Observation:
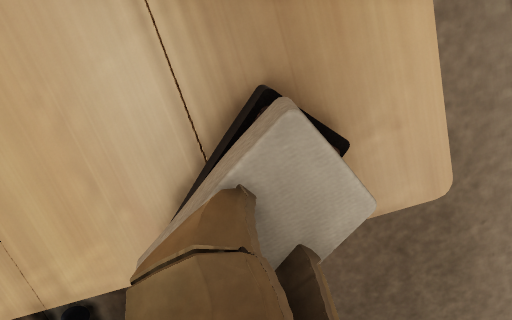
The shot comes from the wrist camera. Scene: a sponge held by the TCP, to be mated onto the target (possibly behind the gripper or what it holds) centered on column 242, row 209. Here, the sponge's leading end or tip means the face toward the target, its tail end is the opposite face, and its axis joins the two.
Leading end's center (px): (255, 218)
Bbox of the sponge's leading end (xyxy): [138, 100, 357, 303]
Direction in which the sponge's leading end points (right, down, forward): [-0.16, -0.45, 0.88]
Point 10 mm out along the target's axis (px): (242, 218)
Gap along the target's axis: 13 mm
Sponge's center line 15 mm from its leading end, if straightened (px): (256, 233)
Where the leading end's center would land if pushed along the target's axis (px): (255, 206)
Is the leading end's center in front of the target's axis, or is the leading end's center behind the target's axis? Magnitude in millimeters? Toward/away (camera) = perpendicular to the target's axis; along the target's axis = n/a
In front, 1 mm
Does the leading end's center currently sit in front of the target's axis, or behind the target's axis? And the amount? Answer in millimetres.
In front, 1 mm
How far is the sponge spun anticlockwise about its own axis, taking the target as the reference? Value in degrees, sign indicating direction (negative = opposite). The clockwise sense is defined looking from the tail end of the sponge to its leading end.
-6
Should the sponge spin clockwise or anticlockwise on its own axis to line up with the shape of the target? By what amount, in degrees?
Anticlockwise, 6°
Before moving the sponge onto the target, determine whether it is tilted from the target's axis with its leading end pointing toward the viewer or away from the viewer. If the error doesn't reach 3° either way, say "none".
Toward
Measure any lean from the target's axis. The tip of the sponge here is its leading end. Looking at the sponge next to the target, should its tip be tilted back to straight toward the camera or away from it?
Its tip should be tilted back away from the camera.
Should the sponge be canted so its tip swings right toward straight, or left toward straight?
Right
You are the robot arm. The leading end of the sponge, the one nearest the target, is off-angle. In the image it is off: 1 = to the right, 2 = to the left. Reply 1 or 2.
2
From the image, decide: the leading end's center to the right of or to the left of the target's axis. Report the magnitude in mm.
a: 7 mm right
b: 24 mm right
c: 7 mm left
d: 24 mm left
a
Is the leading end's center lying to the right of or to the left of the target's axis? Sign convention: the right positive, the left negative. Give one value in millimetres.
7
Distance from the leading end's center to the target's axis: 7 mm
